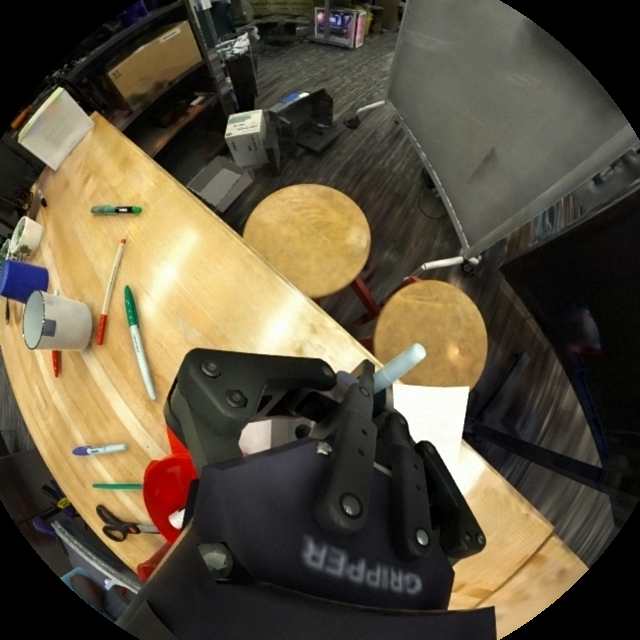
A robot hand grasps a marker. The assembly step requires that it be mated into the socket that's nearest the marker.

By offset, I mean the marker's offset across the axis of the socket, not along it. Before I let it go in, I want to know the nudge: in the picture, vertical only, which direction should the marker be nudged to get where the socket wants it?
Down
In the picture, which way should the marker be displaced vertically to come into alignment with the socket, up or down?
Down
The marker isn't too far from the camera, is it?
No, it isn't.
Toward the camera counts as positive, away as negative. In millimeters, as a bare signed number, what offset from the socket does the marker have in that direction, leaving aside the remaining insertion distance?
2.1
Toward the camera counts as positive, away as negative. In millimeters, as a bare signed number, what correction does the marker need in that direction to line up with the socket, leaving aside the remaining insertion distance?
-2.1
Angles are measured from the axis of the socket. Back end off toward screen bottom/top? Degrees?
Toward screen top, 2°
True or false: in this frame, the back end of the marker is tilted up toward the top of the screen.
True
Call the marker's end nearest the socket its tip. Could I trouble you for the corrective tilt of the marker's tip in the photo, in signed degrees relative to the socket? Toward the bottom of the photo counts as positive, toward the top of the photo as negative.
-2°
